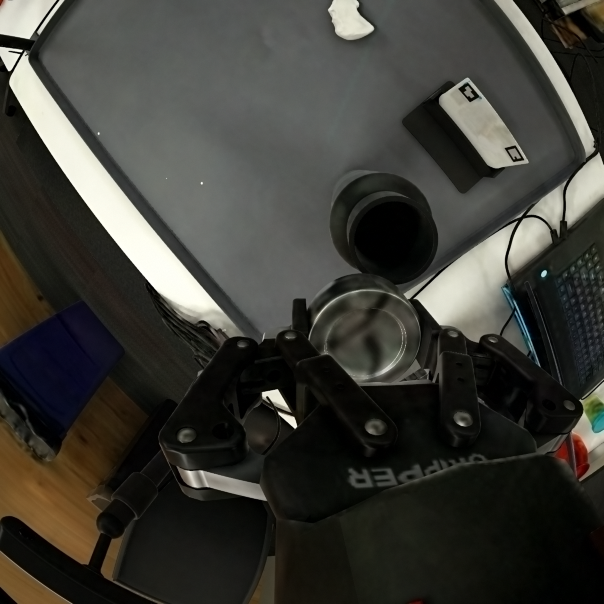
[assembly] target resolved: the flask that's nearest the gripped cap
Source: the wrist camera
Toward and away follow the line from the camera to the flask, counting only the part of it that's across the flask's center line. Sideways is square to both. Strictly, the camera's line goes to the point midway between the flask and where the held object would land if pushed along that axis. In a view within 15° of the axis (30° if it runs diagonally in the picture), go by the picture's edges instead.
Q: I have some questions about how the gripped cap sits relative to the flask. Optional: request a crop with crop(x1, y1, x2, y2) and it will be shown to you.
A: crop(220, 180, 510, 470)
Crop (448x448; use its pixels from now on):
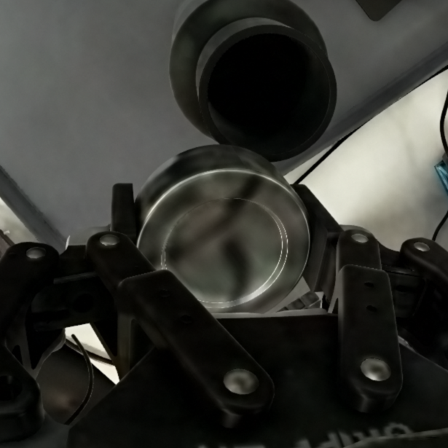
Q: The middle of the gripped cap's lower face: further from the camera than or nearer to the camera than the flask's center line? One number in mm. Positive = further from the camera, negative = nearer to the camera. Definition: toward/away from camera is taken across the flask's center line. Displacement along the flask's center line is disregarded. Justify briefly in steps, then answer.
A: Leading end at (213, 222), flask at (269, 96)
Gap along the axis ≈ 14.5 mm
Pushed straight on, it lands at (211, 204)
Its miss has a component of 84.4 px further from the camera
Scale that way ≈ 2.62 px/mm
Offset = 84.4 / 2.62 = 32.2 mm
=> 32.2
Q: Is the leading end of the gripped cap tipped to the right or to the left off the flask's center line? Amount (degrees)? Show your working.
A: Leading end at (213, 222)
20 mm back along its center line: (224, 252)
If it were straight, that would be at (217, 254)
The difference has a component of 7.4 px to the right
At about 3.22 px/mm, that's 7.4 / 3.22 = 2.3 mm
Its rear end leans asin(2.3 / 20) = 7° that way, so its leading end points to the left
=> left, 7 degrees
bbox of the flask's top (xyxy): [198, 24, 337, 162]
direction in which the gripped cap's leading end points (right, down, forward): [-0.01, -0.39, 0.92]
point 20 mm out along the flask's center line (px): (281, 112)
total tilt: 7 degrees
